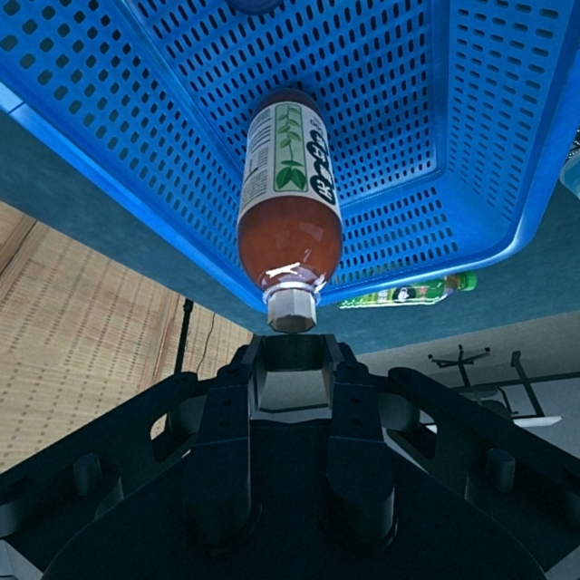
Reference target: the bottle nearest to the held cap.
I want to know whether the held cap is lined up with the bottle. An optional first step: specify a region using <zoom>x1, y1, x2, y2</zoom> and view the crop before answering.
<zoom>250, 290, 350, 390</zoom>
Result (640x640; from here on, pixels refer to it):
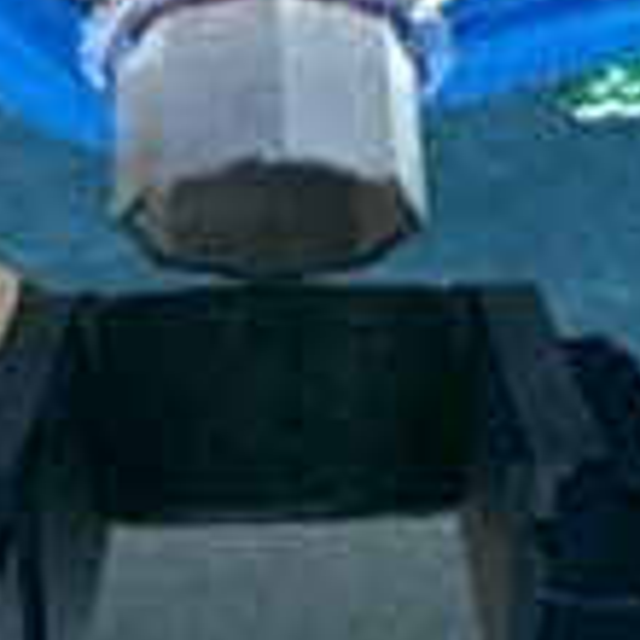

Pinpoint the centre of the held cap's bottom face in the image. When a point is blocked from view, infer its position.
(273, 299)

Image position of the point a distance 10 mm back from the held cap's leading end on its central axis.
(278, 426)

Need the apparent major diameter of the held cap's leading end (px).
379 px

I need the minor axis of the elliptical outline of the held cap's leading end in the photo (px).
34 px

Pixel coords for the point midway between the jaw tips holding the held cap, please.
(280, 426)

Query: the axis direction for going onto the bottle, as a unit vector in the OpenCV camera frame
[-0.02, -0.85, 0.53]

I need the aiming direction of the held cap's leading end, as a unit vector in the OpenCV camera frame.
[-0.03, -0.97, 0.25]

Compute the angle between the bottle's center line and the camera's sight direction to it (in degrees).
65°

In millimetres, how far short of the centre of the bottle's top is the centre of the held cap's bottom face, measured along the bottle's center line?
5 mm

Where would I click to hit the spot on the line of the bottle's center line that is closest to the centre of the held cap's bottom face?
(272, 284)

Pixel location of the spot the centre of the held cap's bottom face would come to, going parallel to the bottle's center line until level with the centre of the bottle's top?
(272, 239)

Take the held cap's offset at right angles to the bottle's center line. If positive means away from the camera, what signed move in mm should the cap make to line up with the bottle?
-3 mm

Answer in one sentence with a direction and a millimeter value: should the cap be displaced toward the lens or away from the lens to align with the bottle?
It should be displaced 3 mm toward the lens.

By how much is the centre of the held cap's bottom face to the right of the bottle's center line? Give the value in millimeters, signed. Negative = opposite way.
0

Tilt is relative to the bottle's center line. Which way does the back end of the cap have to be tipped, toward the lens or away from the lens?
Toward the lens

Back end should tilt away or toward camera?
toward
